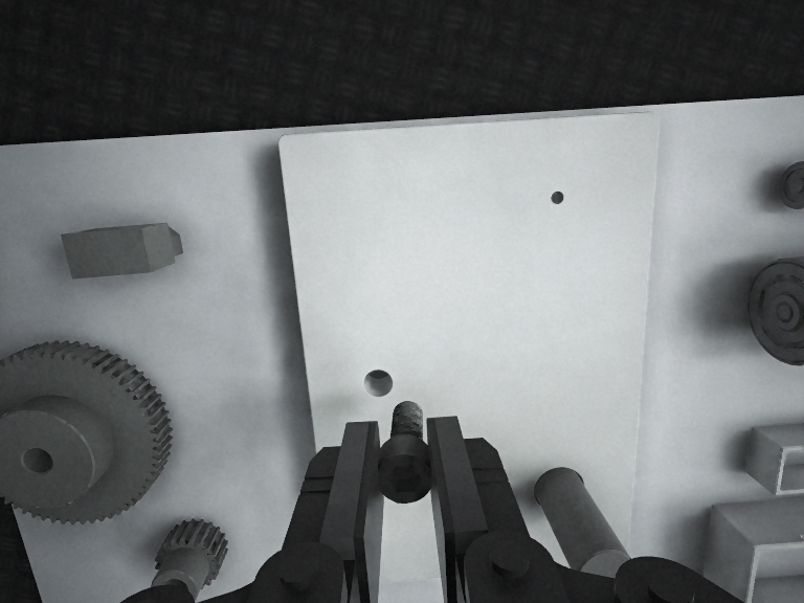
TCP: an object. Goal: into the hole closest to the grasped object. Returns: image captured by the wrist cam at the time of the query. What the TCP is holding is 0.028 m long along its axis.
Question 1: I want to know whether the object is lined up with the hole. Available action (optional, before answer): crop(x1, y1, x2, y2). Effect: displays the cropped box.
crop(330, 360, 490, 520)
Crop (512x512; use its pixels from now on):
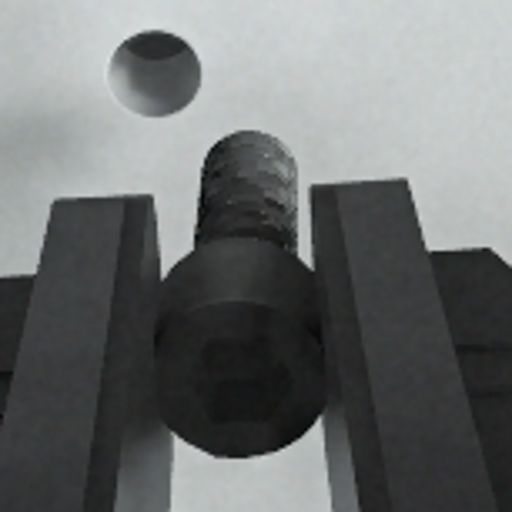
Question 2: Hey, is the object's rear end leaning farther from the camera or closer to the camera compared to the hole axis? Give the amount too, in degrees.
1 deg farther
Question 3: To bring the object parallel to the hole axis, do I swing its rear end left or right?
Right
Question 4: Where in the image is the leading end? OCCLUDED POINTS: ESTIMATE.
(249, 171)
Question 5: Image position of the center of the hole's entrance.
(154, 75)
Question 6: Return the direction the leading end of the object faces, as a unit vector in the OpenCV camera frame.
[0.04, -0.27, 0.96]
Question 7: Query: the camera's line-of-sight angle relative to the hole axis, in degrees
24
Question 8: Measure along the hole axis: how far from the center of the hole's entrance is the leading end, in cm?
2.08 cm
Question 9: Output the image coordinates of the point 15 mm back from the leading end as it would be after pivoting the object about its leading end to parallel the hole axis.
(258, 268)
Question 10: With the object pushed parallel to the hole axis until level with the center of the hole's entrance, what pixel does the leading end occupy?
(239, 68)
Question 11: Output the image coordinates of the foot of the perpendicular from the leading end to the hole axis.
(150, 179)
